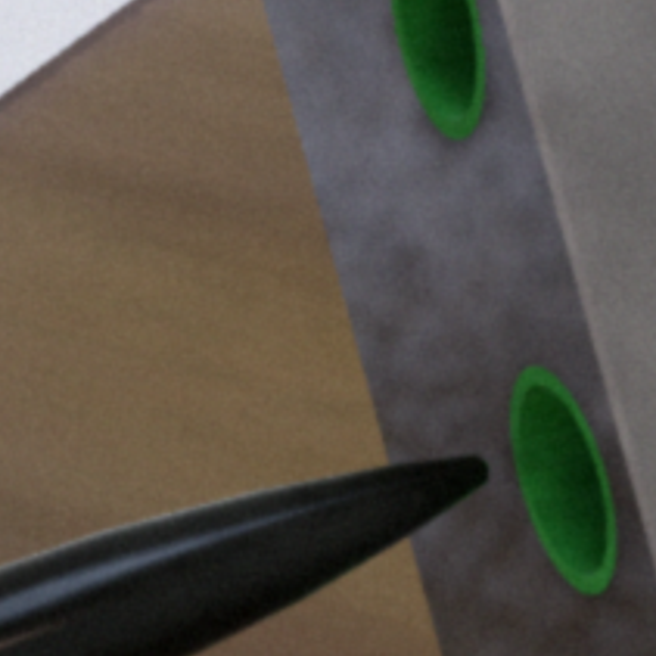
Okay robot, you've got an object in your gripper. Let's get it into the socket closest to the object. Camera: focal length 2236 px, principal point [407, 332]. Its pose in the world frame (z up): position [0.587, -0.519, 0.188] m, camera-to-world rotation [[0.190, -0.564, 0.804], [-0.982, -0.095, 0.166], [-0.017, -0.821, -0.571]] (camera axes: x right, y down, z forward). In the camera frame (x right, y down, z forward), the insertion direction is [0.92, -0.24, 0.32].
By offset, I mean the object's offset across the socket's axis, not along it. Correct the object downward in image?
Yes
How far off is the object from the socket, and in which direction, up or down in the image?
2 mm up
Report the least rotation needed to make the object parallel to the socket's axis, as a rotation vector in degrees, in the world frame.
[5, 3, -1]
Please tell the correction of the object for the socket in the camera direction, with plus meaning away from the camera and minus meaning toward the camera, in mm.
-5 mm
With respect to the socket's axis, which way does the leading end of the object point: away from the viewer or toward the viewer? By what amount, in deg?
Toward, 3 degrees
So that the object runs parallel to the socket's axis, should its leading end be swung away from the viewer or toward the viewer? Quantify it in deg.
Away, 3 degrees
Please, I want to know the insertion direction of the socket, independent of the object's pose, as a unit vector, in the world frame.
[0.56, -0.83, 0.00]
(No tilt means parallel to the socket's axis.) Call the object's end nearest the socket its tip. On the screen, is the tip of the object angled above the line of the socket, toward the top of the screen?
Yes
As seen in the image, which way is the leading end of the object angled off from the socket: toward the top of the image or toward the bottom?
top
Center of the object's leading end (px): [489, 465]
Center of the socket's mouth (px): [561, 480]
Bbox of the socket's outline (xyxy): [518, 384, 607, 576]
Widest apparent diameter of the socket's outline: 197 px
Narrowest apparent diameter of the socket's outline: 71 px
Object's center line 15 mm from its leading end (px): [278, 545]
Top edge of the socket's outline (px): [533, 385]
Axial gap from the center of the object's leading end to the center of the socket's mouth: 3 mm
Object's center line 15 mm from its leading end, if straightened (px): [274, 526]
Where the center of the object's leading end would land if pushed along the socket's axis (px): [527, 454]
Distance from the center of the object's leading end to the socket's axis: 5 mm
